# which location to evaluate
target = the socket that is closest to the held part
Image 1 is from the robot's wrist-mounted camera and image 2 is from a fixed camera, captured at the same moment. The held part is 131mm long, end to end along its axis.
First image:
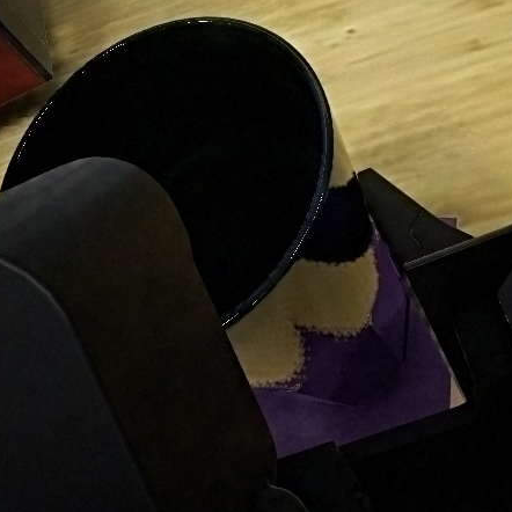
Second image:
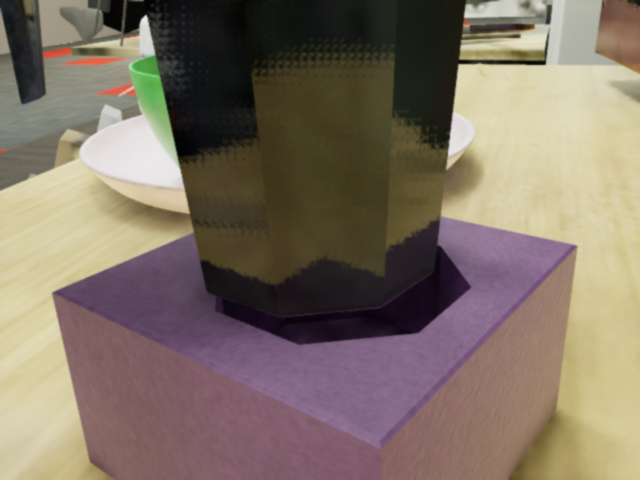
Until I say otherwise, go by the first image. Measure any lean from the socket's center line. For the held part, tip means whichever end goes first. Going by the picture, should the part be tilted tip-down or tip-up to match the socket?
tip-down
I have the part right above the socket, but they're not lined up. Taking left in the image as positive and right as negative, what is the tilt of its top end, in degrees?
3°
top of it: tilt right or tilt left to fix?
right
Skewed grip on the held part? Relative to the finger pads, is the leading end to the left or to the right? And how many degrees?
0°
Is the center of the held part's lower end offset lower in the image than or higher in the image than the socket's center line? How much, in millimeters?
Lower, 4.1 mm
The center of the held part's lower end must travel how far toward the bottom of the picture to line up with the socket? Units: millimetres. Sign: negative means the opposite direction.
-4.1
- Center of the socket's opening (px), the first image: [328, 316]
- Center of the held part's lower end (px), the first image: [334, 325]
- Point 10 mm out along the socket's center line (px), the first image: [321, 307]
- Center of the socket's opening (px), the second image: [338, 275]
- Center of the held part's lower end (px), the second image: [317, 268]
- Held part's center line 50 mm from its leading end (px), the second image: [305, 44]
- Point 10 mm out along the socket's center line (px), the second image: [336, 236]
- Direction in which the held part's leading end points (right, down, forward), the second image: [0.05, 0.94, 0.33]
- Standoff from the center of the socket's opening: 2.1 mm
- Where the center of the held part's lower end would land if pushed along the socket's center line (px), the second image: [317, 276]
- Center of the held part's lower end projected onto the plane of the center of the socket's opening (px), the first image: [335, 327]
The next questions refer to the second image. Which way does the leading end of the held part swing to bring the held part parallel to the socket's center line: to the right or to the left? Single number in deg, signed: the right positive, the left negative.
-1
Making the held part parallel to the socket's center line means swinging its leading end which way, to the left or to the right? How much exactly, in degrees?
Left, 1°
